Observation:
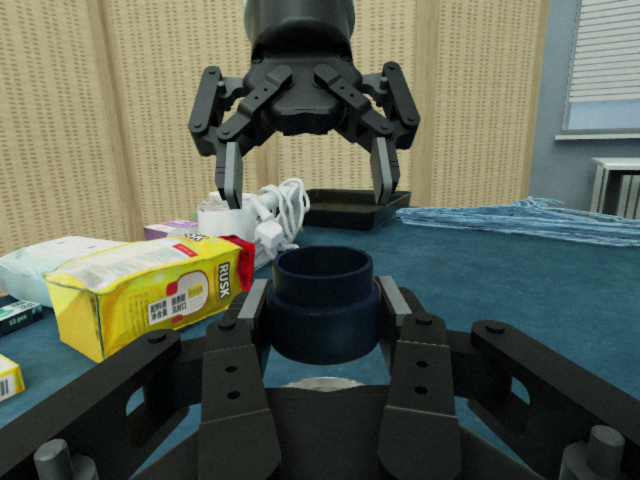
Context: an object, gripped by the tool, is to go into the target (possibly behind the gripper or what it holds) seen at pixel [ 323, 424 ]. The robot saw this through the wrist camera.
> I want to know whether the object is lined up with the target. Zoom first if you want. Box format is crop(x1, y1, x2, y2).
crop(200, 180, 500, 480)
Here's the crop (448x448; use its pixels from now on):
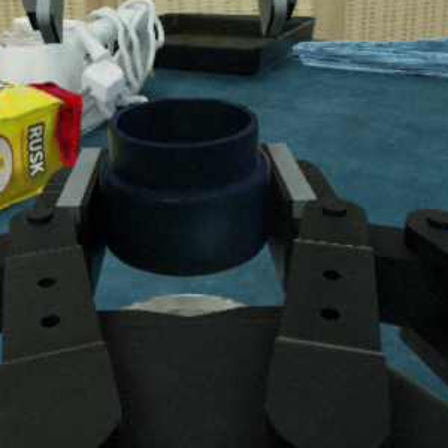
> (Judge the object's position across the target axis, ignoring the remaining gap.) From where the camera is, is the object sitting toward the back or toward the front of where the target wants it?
back
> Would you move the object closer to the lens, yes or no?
Yes
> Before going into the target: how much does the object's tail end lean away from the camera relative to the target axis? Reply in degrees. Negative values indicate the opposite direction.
-1
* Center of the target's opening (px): [184, 364]
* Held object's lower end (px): [186, 233]
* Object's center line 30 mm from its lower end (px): [183, 122]
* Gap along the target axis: 21.5 mm
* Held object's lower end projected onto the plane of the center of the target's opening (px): [188, 306]
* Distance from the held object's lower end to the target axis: 21.2 mm
